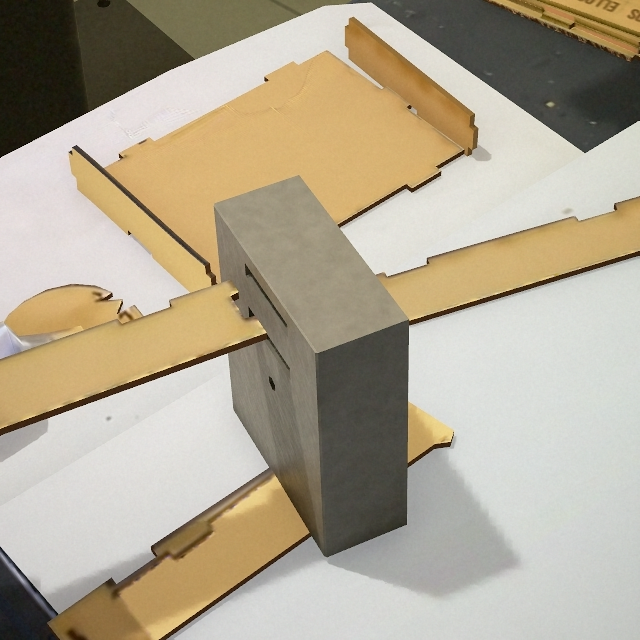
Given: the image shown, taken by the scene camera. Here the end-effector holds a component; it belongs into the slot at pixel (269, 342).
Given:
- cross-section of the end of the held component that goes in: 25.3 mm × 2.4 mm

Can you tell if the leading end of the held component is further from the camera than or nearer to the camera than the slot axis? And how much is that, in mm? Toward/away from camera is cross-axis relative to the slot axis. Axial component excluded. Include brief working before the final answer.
Leading end at (249, 308), slot at (269, 342)
Gap along the axis ≈ 3.7 mm
Pushed straight in, it lands at (261, 304)
Its miss has a component of 5.6 px nearer to the camera
Scale that way ≈ 0.94 px/mm
Offset = 5.6 / 0.94 = 6.0 mm
So: Nearer, 6.0 mm
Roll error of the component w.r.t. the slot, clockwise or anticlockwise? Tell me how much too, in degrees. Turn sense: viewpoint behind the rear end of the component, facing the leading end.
Anticlockwise, 2°
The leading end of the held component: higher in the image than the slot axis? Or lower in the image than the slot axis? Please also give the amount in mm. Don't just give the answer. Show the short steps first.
Leading end at (249, 308), slot at (269, 342)
Gap along the axis ≈ 3.7 mm
Pushed straight in, it lands at (261, 304)
Its miss has a component of 38.7 px toward the top of the picture
Scale that way ≈ 3.57 px/mm
Offset = 38.7 / 3.57 = 10.8 mm
So: Higher, 10.8 mm
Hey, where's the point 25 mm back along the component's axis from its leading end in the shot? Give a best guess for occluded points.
(166, 337)
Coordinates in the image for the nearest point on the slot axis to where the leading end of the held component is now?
(257, 346)
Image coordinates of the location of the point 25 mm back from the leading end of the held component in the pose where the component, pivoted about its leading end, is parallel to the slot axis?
(166, 338)
